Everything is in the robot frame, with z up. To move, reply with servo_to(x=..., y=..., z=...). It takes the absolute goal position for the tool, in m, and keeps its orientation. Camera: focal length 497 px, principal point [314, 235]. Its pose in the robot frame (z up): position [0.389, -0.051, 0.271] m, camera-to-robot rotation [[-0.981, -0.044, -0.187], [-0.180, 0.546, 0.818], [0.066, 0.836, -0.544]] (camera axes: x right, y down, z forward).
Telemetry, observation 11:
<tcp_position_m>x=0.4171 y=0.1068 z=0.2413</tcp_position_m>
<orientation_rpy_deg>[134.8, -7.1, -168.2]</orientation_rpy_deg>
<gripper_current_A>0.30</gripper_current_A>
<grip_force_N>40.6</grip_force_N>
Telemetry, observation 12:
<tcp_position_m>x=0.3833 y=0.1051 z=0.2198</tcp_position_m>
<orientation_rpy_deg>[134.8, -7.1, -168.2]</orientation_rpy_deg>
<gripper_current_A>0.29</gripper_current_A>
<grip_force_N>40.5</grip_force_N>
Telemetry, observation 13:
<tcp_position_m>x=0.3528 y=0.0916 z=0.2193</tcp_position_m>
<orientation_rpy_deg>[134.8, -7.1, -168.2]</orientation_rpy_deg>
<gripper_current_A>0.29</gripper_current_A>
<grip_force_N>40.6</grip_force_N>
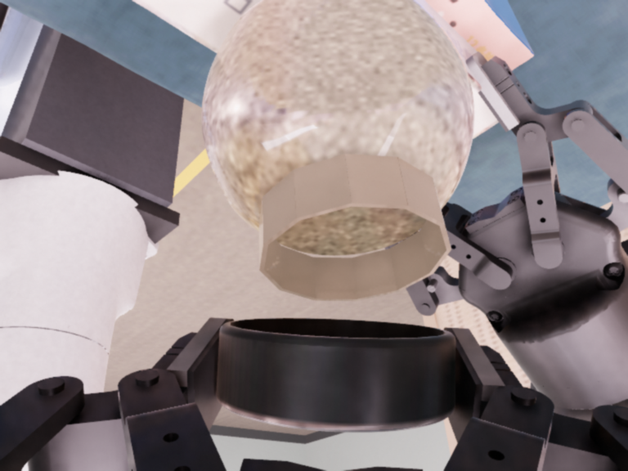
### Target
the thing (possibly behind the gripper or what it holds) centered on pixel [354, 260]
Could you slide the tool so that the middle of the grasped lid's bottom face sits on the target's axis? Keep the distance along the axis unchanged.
servo_to(x=0.3457, y=0.0890, z=0.2193)
